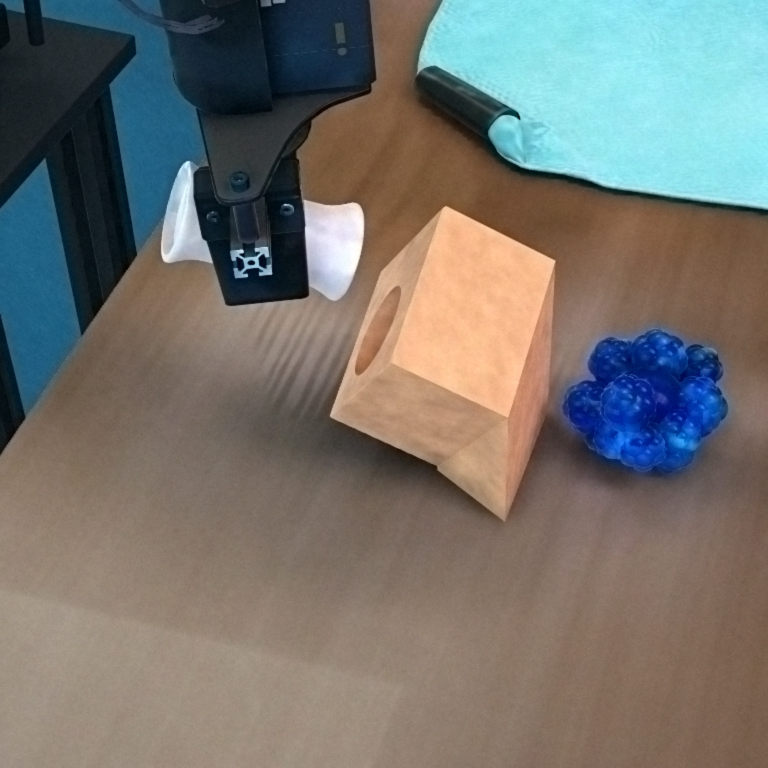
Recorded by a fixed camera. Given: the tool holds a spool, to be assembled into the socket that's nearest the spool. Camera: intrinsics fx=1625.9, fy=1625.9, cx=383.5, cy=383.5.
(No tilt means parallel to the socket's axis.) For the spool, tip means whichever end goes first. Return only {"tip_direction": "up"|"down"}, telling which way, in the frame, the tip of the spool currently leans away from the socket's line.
{"tip_direction": "up"}
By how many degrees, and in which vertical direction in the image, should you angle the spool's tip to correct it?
12° down
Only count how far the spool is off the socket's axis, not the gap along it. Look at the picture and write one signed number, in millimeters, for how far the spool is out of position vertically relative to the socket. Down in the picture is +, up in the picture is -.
-17.1 mm
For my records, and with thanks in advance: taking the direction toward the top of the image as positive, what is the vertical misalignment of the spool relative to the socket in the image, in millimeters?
+17.1 mm
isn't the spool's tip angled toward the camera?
no
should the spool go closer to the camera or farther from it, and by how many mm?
farther from the camera, 10.3 mm
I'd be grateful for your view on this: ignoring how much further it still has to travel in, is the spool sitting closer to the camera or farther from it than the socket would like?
closer
